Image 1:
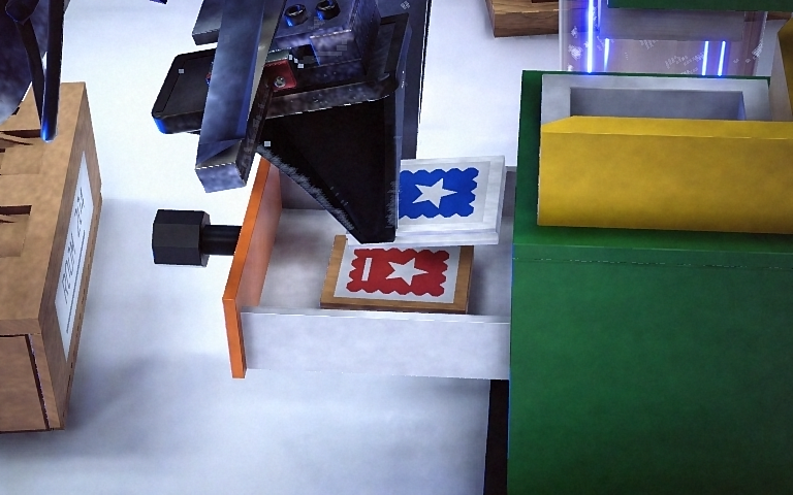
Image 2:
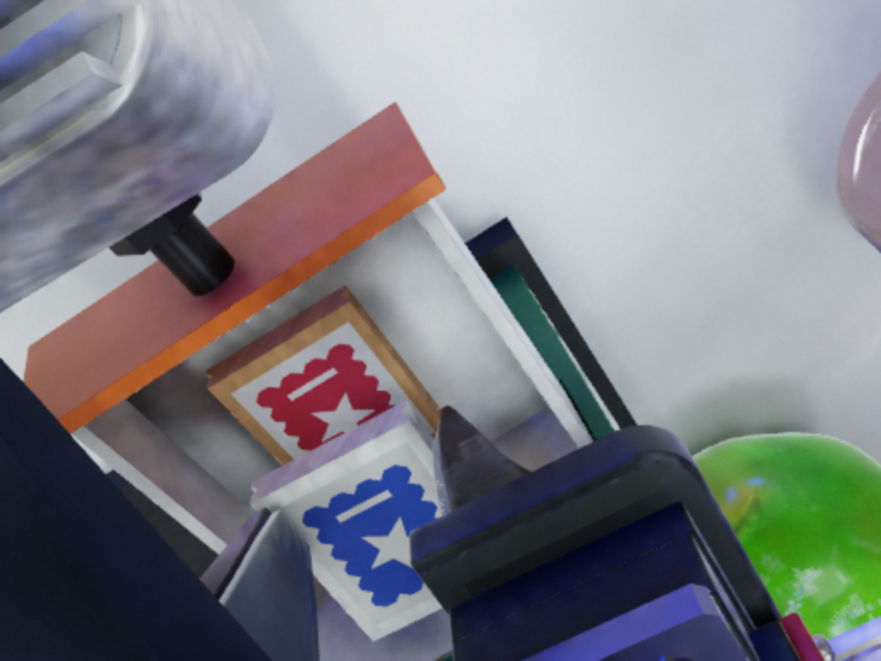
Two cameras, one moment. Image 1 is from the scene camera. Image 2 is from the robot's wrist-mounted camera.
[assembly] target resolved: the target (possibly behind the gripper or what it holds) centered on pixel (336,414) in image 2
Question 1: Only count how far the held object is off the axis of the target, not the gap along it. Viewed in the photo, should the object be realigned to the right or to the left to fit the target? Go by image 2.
Left

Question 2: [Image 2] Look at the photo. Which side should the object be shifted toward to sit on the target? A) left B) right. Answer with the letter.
A

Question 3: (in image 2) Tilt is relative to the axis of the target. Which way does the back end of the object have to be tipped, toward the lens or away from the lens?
Away from the lens

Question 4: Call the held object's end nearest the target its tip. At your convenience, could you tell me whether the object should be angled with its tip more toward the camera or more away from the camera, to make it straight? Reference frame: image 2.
Toward

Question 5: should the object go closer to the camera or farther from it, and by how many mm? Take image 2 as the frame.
closer to the camera, 8 mm

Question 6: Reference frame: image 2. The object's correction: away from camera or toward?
Toward the camera.

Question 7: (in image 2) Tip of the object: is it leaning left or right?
Right.
